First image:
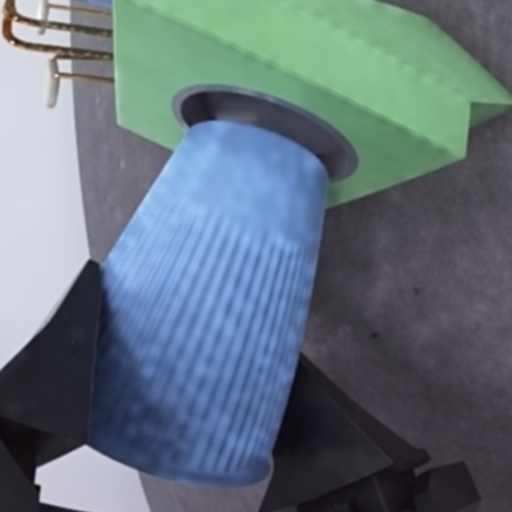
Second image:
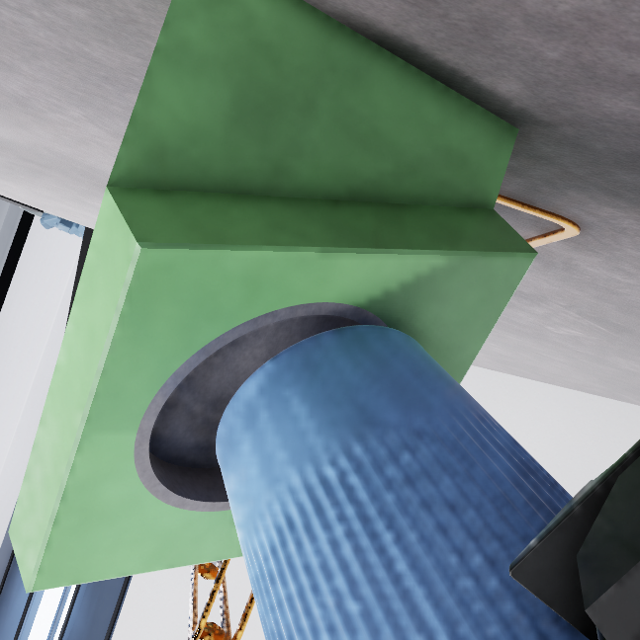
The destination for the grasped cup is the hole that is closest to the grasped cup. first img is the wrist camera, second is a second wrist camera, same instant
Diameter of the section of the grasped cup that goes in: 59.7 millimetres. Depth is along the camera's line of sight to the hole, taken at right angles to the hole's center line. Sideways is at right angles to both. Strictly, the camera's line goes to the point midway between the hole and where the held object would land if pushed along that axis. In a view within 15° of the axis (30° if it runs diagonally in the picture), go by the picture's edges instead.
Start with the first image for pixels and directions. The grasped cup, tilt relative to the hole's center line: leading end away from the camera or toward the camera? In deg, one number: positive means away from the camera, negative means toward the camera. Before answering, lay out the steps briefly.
If it were straight, the grasped cup would be seen about 71° from end-on
It's seen about 67° from end-on
Its tail end leans 71 - 67 = 4° toward the camera, so its leading end points away from the camera
Final answer: 4
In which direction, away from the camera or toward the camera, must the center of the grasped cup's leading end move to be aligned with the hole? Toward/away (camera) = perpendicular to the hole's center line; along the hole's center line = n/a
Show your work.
The first image: leading end at (256,159), hole at (261,141)
The second image: leading end at (323,410), hole at (272,414)
Let g be the gap along the axis, d the offset away from the first image's camera, and s the offset to the right in the first image
s ≈ 0.6 mm
In the first image it looks 7.2 mm out along the axis: 0.93 g + 0.37 d = 7.2
In the second image it looks 11.4 mm across the axis (right is positive): 0.87 d + 0.5 s = 11.4
Solving: g = 2.7 mm, d = 12.8 mm
Final answer: toward
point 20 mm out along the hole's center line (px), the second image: (308,476)
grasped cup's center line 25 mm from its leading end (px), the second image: (367,487)
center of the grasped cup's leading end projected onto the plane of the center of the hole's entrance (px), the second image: (318,402)
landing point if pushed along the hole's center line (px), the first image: (259,153)
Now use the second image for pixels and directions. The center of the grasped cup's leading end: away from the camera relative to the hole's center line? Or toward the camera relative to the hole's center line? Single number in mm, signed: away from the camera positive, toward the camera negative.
6.1
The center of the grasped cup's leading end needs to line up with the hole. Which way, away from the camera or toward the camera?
toward
